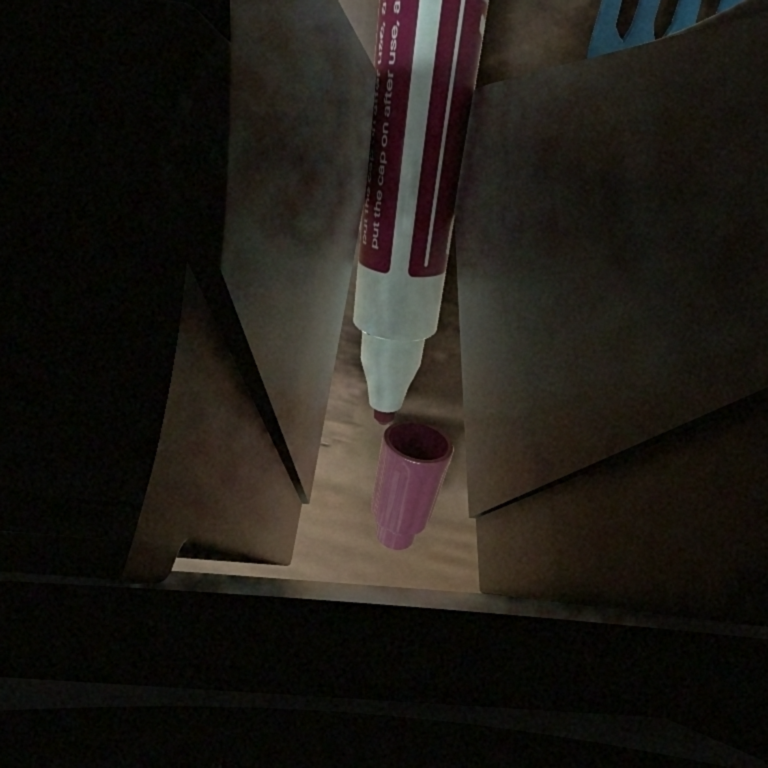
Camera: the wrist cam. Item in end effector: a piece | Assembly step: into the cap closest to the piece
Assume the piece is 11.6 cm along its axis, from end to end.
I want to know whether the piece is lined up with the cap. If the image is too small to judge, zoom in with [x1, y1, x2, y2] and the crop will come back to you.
[250, 290, 490, 530]
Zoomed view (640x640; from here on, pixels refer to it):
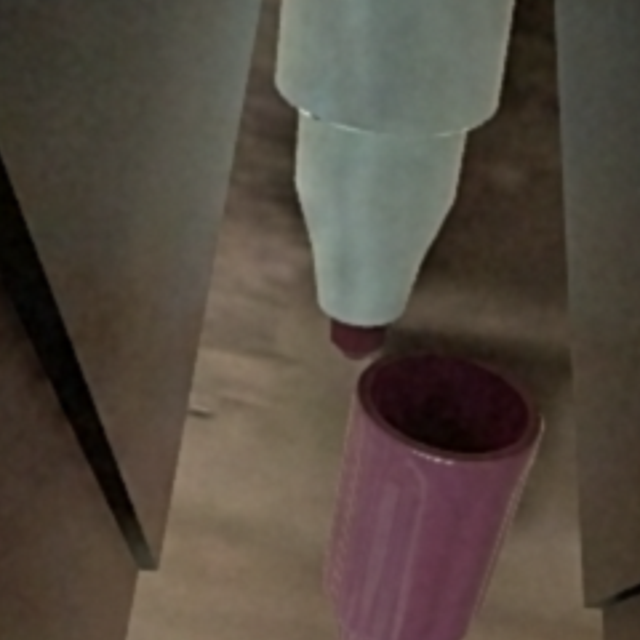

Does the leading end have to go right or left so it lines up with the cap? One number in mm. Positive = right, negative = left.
+9

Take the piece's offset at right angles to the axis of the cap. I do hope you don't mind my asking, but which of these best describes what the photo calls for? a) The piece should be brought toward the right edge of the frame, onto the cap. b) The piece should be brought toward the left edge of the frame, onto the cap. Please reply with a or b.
a

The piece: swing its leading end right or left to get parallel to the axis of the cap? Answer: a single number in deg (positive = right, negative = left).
-4

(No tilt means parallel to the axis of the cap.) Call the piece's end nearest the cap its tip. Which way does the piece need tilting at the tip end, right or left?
Left

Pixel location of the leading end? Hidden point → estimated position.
(355, 352)

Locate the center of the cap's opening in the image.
(449, 402)

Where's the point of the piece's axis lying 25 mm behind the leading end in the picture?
(387, 81)

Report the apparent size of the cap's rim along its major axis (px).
164 px

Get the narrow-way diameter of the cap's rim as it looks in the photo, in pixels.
91 px

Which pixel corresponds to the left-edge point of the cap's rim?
(370, 383)

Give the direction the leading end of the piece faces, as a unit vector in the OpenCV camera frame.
[-0.10, 0.87, 0.48]

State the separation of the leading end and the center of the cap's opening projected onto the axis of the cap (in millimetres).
3 mm

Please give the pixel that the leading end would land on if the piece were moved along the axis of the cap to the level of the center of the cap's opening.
(348, 385)

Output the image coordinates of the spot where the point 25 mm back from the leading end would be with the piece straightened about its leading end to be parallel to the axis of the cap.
(410, 85)
